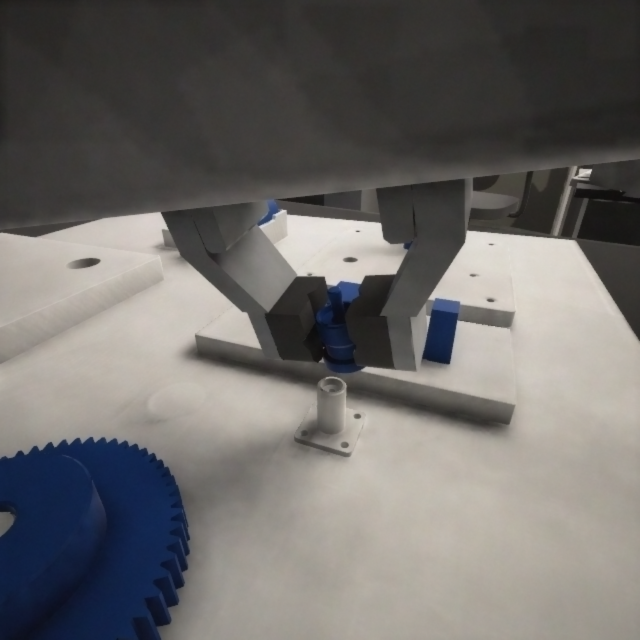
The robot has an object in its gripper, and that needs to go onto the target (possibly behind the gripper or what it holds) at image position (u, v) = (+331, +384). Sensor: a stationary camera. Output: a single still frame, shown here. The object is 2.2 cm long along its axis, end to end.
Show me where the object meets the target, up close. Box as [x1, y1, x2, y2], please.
[230, 230, 410, 410]
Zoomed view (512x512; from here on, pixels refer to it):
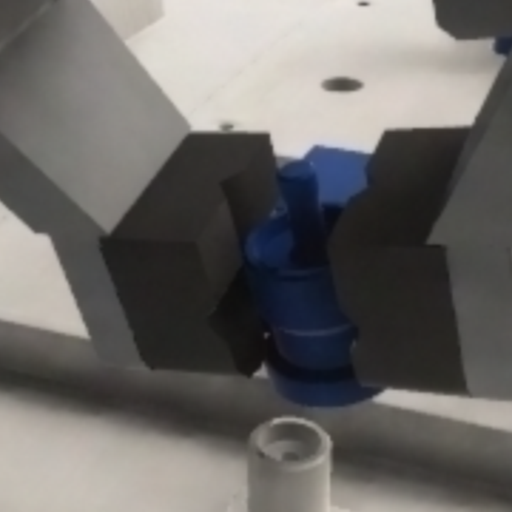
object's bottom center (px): (338, 363)
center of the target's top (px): (289, 440)
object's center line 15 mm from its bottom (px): (309, 233)
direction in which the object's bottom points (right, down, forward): [0.21, 0.82, 0.53]
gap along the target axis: 8.5 mm
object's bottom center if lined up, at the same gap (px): (290, 369)
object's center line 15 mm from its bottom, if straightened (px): (343, 223)
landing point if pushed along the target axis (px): (335, 434)

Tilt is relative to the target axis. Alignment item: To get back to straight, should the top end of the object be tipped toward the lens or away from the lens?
The top end should be tipped 5° away from the lens.

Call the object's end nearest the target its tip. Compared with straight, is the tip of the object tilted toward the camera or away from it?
The tip is tilted 5° away from the camera.

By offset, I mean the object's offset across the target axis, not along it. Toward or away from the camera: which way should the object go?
Toward the camera

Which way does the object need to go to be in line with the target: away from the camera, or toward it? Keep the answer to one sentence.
It needs to go toward the camera.

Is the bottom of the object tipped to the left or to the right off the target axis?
right

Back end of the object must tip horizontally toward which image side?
Right
